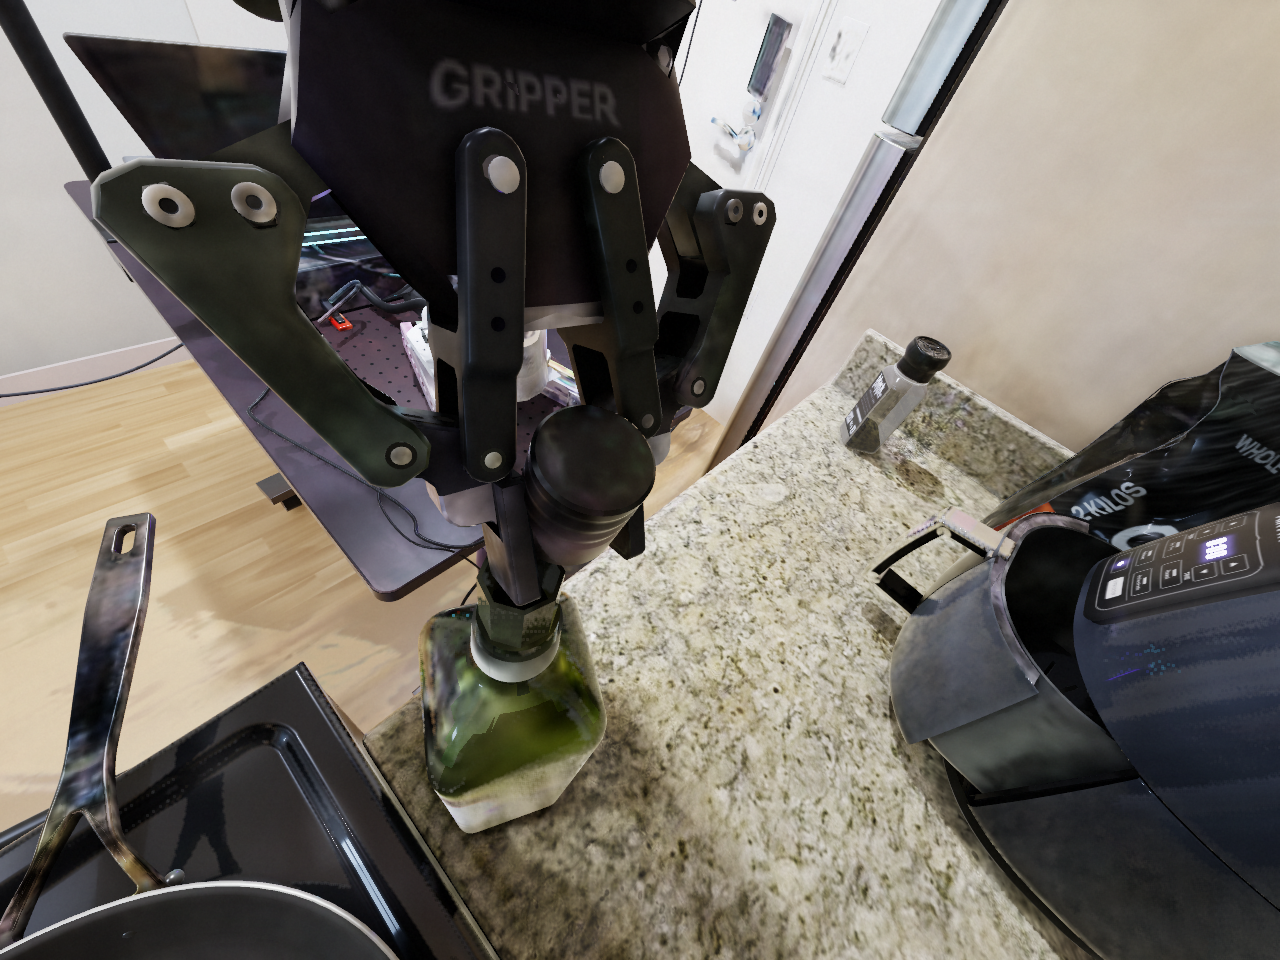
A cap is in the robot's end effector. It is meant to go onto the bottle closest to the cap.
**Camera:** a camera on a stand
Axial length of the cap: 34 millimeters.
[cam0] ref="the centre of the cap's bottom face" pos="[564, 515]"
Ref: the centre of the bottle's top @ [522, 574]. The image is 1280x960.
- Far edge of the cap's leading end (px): [571, 471]
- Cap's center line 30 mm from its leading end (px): [591, 464]
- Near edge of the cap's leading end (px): [557, 565]
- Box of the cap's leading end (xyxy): [511, 470, 615, 565]
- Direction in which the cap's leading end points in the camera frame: [-0.34, 0.48, 0.81]
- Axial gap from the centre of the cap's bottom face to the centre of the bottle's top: 14.8 mm
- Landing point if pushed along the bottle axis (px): [560, 542]

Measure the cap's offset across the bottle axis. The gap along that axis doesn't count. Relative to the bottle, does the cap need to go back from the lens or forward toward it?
Forward toward the lens, 12.6 mm.

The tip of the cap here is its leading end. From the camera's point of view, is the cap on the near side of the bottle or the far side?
The far side.

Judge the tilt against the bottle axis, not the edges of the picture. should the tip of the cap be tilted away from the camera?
no

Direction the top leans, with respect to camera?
Toward the camera.

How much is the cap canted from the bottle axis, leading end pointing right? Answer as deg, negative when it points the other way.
-7

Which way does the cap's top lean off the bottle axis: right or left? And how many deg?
Right, 7°

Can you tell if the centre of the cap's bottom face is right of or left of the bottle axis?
Right

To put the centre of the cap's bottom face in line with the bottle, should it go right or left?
Left
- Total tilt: 12°
